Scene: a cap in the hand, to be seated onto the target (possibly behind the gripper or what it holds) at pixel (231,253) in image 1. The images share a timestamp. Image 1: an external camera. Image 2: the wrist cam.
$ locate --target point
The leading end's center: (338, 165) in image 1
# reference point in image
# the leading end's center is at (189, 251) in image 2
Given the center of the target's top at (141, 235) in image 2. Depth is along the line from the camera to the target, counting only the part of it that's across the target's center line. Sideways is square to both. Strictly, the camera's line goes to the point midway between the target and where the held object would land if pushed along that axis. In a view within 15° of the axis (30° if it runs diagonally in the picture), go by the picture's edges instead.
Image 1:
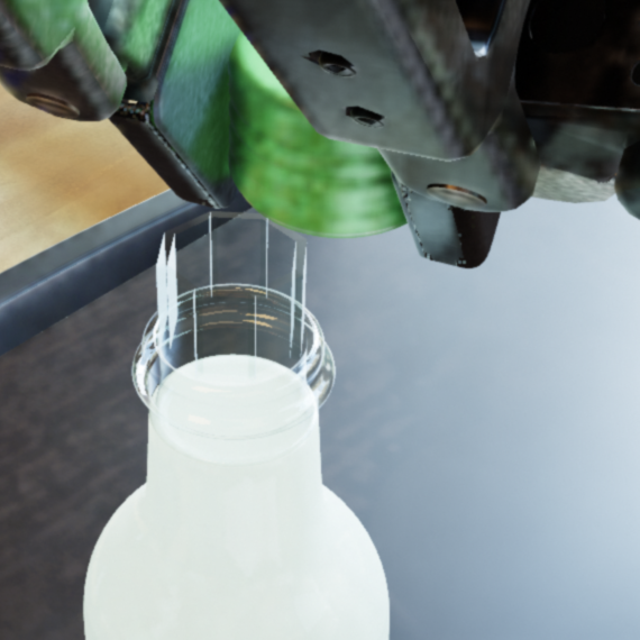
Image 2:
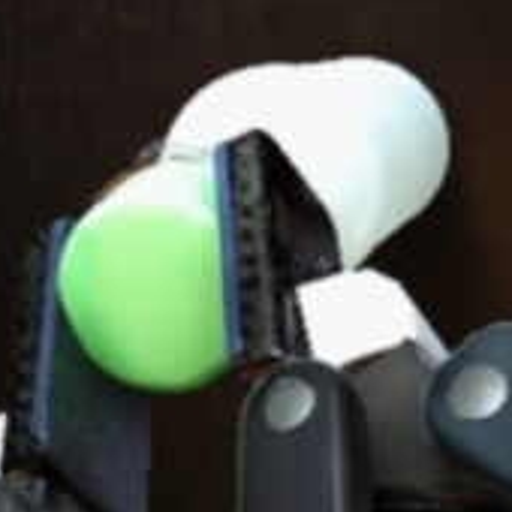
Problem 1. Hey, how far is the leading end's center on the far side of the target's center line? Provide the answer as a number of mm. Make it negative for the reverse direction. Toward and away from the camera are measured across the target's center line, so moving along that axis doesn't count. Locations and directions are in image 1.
-9.3
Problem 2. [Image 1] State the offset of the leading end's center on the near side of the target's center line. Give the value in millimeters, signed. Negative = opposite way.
9.3
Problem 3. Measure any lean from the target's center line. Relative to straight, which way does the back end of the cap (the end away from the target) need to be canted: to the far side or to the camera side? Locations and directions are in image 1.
Far side
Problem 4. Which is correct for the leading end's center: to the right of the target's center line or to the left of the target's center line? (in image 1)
Right
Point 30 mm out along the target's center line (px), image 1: (229, 48)
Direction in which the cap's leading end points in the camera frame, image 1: [0.09, 0.69, 0.71]
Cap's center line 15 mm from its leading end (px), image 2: (157, 288)
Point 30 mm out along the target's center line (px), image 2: (49, 273)
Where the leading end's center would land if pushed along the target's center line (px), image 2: (235, 228)
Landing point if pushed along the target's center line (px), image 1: (332, 298)
